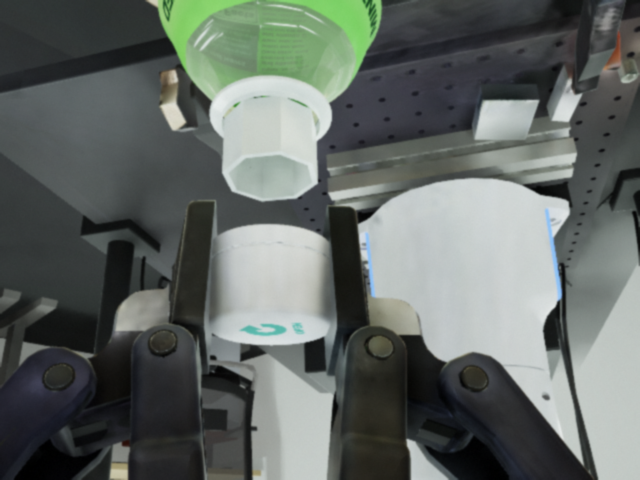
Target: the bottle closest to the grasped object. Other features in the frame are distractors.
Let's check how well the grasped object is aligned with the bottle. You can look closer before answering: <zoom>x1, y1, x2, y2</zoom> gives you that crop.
<zoom>140, 110, 420, 390</zoom>
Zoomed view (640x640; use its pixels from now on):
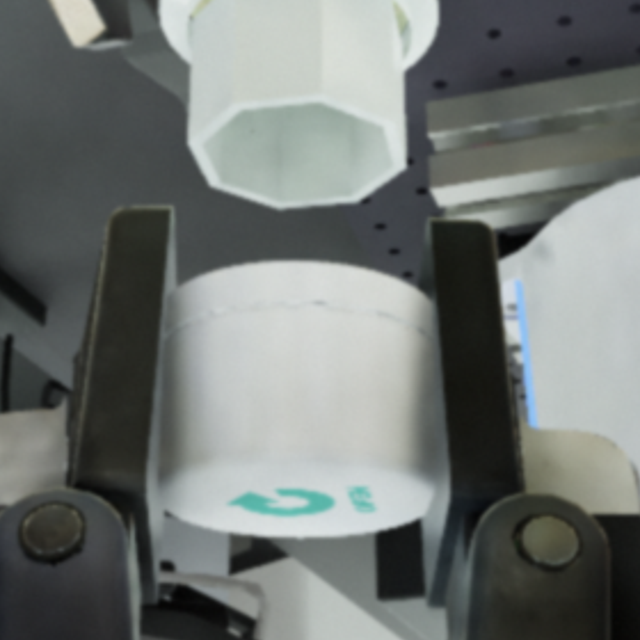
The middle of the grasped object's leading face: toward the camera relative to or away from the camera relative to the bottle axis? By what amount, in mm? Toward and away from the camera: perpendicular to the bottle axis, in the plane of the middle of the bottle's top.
Away, 2 mm
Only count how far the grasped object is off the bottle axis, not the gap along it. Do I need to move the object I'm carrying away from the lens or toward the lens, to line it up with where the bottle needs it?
I need to move it toward the lens.
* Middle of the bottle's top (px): (298, 155)
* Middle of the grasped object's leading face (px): (300, 317)
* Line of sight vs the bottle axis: 59°
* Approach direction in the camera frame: [-0.03, -0.90, 0.43]
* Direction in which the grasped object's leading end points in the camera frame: [-0.02, -0.91, 0.41]
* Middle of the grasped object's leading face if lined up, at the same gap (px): (298, 307)
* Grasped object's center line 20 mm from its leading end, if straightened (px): (300, 496)
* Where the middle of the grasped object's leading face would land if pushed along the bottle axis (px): (300, 166)
